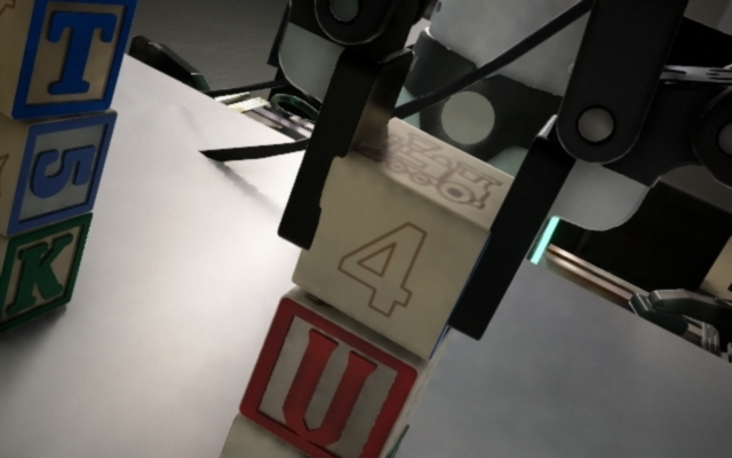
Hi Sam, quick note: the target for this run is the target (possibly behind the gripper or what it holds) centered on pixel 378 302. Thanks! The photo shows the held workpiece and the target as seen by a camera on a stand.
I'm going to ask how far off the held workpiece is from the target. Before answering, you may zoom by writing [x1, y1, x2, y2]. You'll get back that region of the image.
[170, 68, 560, 458]
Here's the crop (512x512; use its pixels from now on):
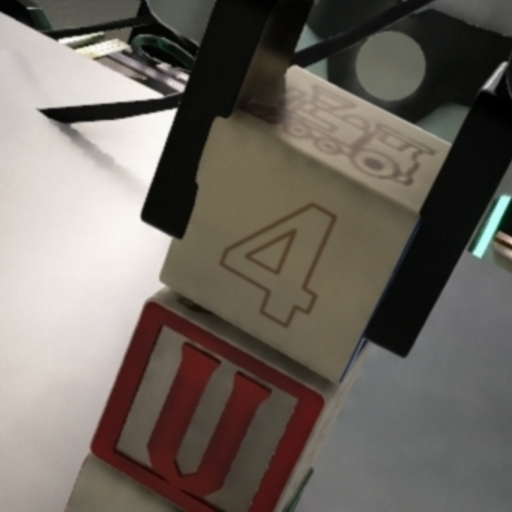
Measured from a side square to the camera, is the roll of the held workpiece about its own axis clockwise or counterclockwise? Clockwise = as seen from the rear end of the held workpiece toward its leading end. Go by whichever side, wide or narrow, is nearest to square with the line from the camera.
clockwise
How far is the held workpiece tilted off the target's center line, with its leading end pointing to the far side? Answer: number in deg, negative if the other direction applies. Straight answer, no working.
8
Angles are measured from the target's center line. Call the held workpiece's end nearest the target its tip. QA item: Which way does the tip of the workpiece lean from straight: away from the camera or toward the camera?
The tip leans 8° away from the camera.
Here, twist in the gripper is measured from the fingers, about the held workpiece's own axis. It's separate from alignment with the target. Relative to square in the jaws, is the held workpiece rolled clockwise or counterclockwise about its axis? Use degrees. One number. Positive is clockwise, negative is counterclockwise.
2
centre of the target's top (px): x=273, y=308
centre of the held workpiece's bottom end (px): x=282, y=294
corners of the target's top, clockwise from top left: x=146, y=294, x=227, y=236, x=384, y=320, x=330, y=397
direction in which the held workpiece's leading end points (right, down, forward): [-0.32, 0.81, 0.49]
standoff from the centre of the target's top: 3 mm
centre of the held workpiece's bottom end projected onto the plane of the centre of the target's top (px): x=275, y=309
